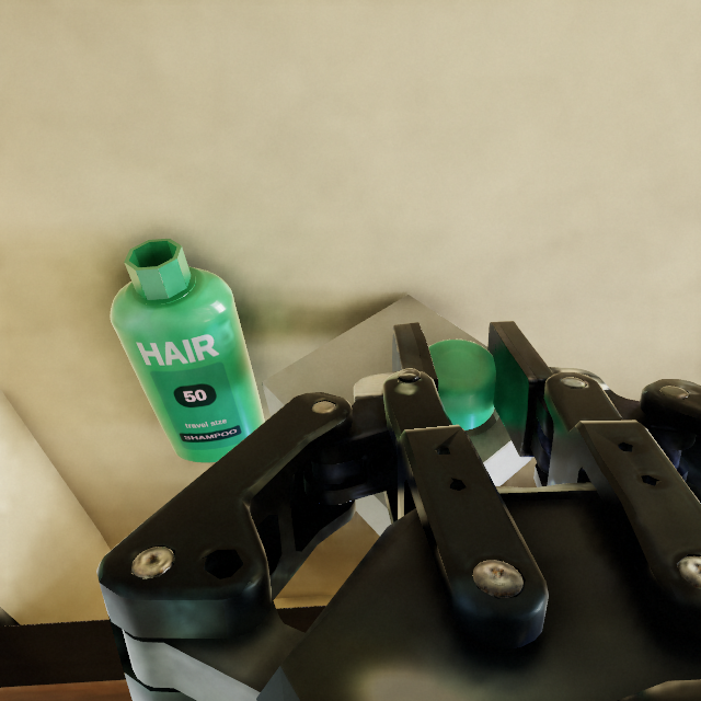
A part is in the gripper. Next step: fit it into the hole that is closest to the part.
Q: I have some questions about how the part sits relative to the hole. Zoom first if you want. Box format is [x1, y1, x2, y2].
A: [340, 300, 530, 490]
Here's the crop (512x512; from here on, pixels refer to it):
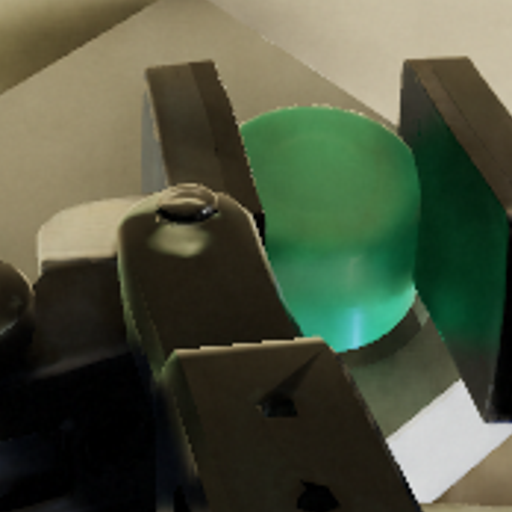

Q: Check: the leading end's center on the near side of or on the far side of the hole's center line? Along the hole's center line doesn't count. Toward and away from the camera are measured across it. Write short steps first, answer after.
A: Leading end at (307, 272), hole at (323, 284)
Gap along the axis ≈ 6.9 mm
Pushed straight in, it lands at (304, 312)
Its miss has a component of 29.6 px to the near side
Scale that way ≈ 6.82 px/mm
Offset = 29.6 / 6.82 = 4.3 mm
=> Near side

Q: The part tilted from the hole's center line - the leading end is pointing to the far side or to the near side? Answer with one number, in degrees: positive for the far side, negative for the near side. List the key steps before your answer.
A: Leading end at (307, 272)
10 mm back along its center line: (311, 208)
If it were straight, that would be at (312, 209)
The difference has a component of 1.1 px to the far side
At about 6.98 px/mm, that's 1.1 / 6.98 = 0.2 mm
Its back end leans asin(0.2 / 10) = 1° that way, so its leading end points to the near side
=> -1
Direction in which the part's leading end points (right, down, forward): [0.07, 0.73, 0.68]
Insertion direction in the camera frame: [0.07, 0.72, 0.69]
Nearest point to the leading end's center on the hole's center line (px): (327, 244)
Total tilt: 1°
